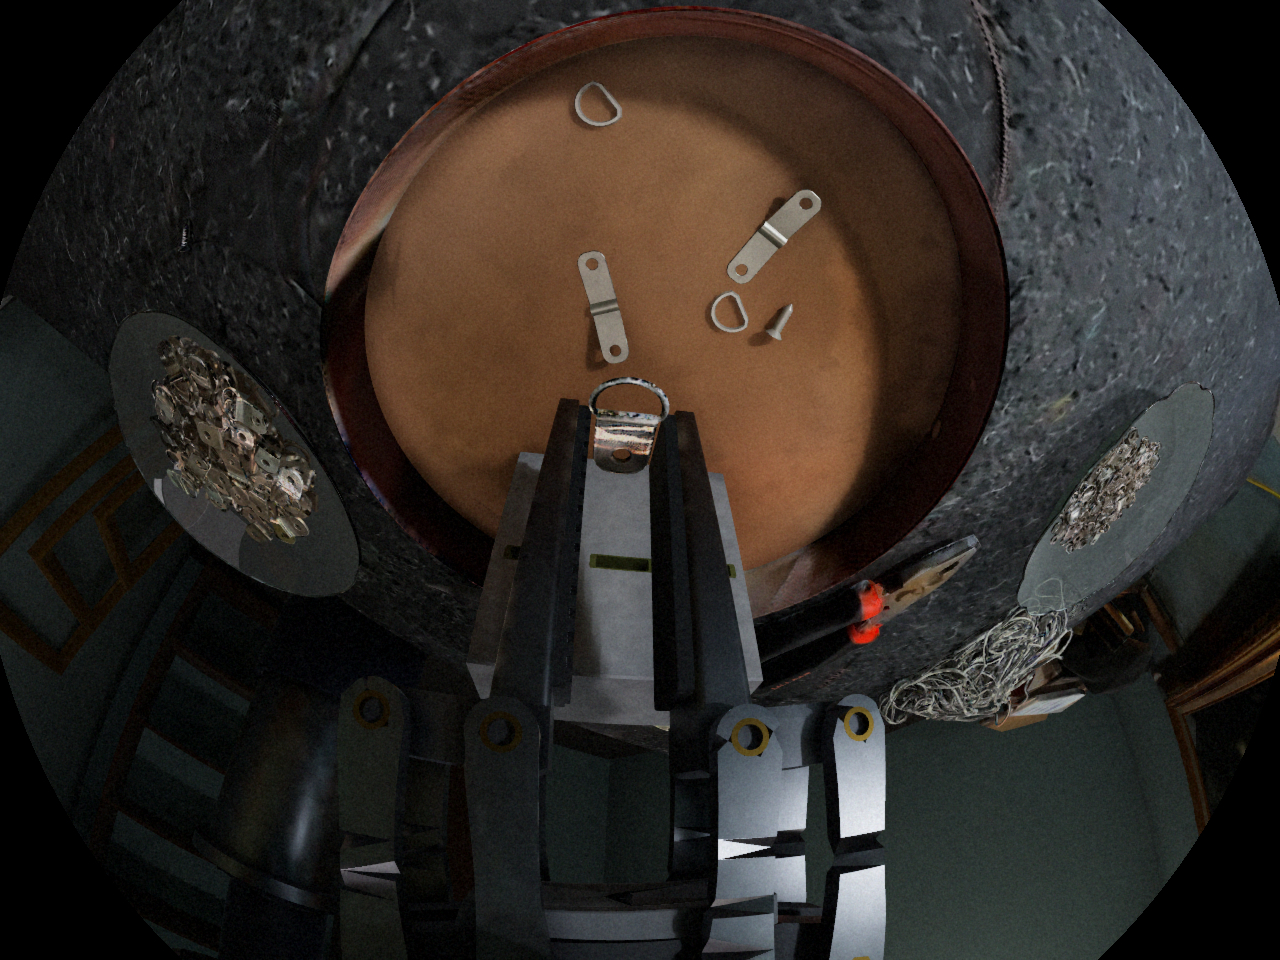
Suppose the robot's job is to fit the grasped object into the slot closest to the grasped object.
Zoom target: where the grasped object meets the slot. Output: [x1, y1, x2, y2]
[450, 310, 760, 620]
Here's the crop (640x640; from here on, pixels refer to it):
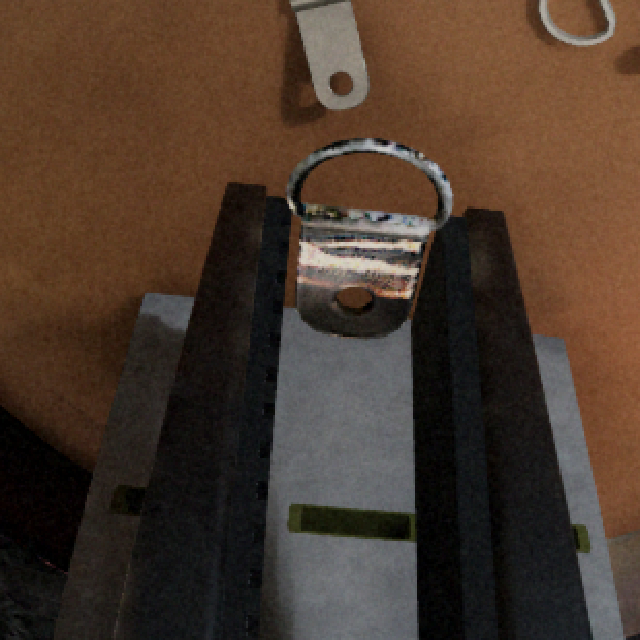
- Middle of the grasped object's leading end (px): [348, 336]
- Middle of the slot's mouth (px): [355, 522]
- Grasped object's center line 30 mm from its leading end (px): [378, 144]
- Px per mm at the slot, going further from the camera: 5.3
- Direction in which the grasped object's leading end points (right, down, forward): [-0.14, 0.66, 0.74]
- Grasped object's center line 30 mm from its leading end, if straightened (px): [380, 125]
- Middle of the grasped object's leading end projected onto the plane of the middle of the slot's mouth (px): [323, 498]

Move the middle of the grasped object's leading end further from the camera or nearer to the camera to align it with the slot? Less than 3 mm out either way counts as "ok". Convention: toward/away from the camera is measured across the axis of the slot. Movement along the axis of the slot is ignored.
Nearer

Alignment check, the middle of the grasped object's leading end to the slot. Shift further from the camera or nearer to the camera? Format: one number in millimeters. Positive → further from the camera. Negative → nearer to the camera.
-3.6

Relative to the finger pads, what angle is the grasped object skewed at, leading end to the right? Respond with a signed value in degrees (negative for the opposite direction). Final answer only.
0.9

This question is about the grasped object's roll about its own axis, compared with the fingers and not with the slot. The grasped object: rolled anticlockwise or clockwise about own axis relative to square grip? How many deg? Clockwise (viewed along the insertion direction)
Clockwise, 1.7 degrees

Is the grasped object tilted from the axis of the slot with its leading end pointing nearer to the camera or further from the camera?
Further

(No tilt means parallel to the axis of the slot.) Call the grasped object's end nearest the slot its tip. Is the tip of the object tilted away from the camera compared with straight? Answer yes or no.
yes

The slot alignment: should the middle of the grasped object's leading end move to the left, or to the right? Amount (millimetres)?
Right, 5.2 mm

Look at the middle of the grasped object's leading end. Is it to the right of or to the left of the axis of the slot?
Left

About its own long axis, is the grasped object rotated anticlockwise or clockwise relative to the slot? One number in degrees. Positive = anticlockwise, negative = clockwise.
-0.5
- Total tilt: 7.1 degrees
